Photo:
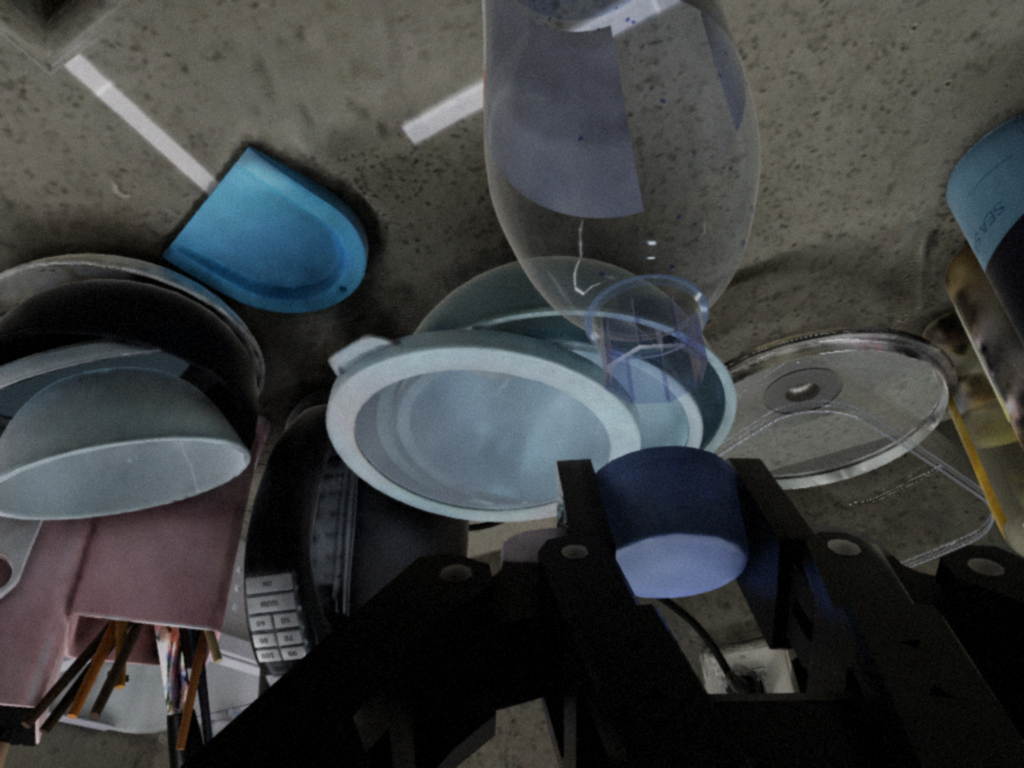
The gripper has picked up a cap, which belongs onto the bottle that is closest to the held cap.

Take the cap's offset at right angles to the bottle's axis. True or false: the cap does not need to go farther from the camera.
False
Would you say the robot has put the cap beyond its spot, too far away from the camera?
No
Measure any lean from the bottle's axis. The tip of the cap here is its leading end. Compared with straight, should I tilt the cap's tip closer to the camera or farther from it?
Closer to the camera.
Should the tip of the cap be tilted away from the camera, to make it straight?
No
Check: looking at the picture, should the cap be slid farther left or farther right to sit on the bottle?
Farther right
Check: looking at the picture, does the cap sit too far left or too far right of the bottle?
Too far left
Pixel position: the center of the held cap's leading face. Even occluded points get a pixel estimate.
x=661, y=486
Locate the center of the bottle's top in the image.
x=655, y=375
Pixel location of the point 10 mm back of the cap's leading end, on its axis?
x=667, y=529
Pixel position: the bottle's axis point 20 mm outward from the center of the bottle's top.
x=667, y=447
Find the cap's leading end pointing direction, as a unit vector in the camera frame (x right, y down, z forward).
[0.00, -0.78, 0.63]
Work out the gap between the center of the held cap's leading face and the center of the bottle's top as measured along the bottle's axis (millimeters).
31.2
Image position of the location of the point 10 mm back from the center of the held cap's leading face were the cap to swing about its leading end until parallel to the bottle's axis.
x=667, y=530
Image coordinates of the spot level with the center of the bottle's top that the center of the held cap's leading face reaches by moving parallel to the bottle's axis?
x=642, y=367
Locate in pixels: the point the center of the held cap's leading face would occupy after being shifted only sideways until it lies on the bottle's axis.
x=674, y=493
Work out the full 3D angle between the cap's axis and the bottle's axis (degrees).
2.8
